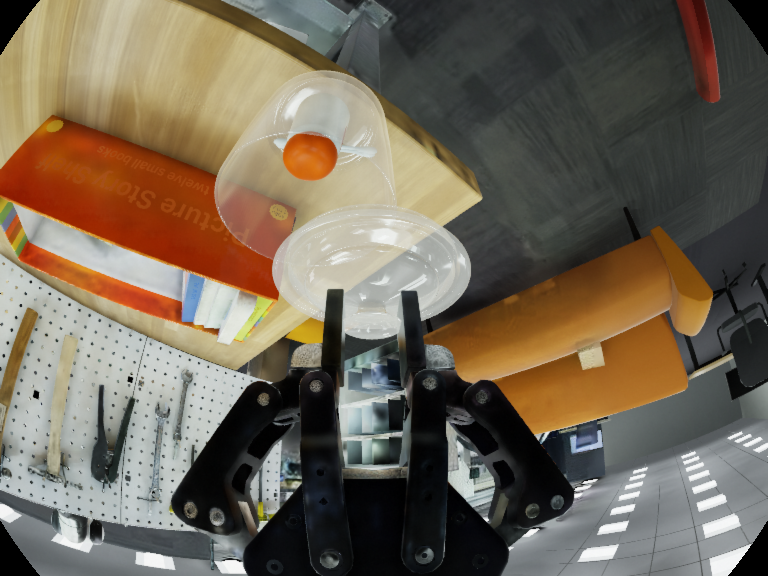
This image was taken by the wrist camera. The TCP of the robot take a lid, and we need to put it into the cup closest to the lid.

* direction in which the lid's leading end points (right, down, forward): [-0.02, -0.84, 0.55]
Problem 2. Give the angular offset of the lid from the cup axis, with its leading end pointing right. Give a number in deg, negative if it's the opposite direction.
0
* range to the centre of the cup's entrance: 15.0 cm
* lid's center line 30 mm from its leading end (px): [371, 321]
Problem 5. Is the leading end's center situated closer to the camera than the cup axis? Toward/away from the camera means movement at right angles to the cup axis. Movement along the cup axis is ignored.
no
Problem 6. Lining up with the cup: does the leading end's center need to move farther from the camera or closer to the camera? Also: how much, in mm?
closer, 16 mm
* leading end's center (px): [371, 267]
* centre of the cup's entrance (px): [302, 212]
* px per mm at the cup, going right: 2.1
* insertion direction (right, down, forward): [-0.02, -0.85, 0.53]
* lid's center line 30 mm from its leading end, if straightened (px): [371, 322]
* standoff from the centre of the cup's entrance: 17 mm
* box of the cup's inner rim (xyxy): [217, 134, 392, 265]
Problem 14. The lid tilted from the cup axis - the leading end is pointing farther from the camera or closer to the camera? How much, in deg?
farther, 1 deg
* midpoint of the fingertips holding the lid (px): [371, 303]
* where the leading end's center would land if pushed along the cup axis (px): [371, 240]
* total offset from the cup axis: 39 mm
